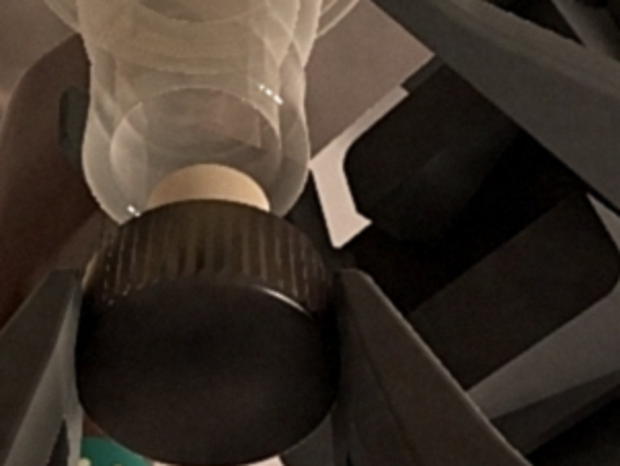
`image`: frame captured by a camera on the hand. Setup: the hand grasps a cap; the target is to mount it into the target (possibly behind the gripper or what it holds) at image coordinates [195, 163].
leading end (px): (207, 209)
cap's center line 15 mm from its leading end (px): (207, 295)
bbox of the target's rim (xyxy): [109, 90, 282, 230]
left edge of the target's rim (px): (108, 163)
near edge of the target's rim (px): (196, 90)
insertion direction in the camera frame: [0.01, -0.47, 0.88]
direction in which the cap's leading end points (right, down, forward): [0.01, -0.46, 0.89]
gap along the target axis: 6.9 mm
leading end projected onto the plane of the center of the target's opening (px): (207, 174)
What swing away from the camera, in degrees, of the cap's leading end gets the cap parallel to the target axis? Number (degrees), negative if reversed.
-1
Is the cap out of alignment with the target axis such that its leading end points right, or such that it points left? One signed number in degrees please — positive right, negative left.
0
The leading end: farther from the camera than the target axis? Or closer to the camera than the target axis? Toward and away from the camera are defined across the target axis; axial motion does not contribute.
farther
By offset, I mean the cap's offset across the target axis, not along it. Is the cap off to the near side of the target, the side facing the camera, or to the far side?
far
